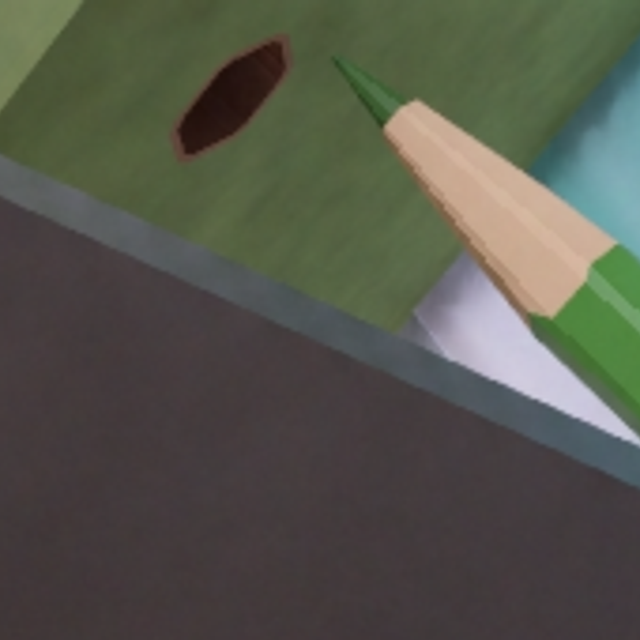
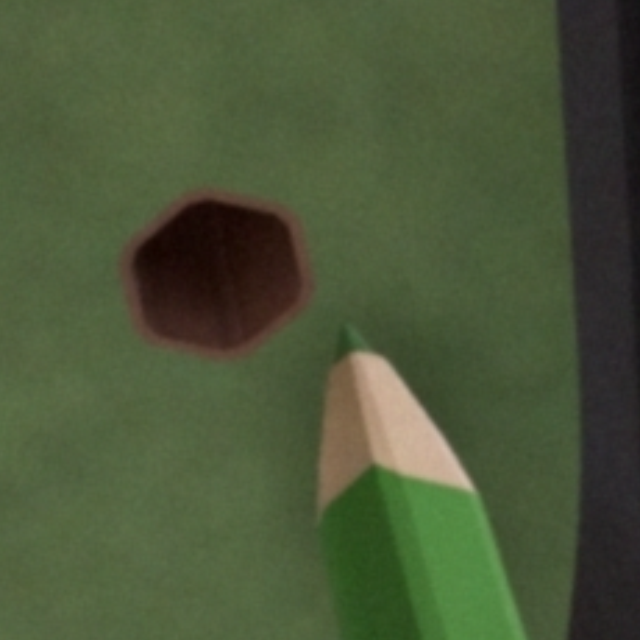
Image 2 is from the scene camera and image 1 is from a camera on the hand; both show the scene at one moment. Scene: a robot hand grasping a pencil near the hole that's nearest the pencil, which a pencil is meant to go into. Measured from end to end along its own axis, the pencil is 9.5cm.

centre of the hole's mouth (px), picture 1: (232, 98)
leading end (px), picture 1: (335, 56)
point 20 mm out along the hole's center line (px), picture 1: (480, 329)
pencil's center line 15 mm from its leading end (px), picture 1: (520, 233)
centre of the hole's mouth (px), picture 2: (216, 276)
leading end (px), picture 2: (345, 327)
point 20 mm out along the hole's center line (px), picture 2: (257, 487)
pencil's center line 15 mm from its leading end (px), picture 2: (387, 483)
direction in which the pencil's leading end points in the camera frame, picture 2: [0.08, -0.53, 0.85]
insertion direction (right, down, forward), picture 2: [0.07, -0.54, 0.84]
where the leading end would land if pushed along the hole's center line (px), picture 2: (337, 295)
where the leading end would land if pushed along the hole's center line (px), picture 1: (293, 17)
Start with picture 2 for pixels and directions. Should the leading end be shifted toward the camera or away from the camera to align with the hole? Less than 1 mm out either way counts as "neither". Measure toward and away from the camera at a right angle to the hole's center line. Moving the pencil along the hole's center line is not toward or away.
toward
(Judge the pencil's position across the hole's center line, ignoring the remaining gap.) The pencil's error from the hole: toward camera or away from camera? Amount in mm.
Away from camera, 2.8 mm.
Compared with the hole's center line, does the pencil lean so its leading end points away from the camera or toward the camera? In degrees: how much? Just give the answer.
away, 1 deg
